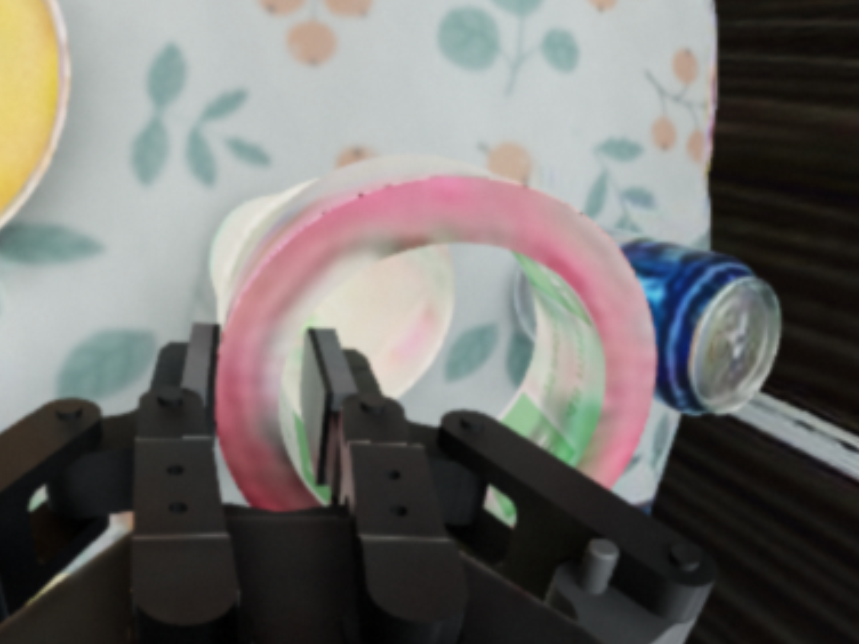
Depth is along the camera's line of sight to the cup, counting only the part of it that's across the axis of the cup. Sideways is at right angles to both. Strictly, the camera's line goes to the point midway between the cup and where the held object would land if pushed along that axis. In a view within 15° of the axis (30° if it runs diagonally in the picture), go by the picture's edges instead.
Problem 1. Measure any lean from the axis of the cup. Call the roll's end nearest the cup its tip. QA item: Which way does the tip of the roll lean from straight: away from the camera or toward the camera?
The tip leans 10° away from the camera.

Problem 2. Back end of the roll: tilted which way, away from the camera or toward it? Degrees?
Toward the camera, 10°

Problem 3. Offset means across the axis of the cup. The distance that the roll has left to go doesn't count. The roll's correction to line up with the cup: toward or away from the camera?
Toward

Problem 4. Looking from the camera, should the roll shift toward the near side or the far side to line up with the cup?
Near side

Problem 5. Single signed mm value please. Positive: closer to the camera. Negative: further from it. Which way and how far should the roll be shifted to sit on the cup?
13

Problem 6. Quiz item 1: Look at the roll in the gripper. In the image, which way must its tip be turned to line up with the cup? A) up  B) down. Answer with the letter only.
B

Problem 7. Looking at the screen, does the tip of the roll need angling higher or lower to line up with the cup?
Lower
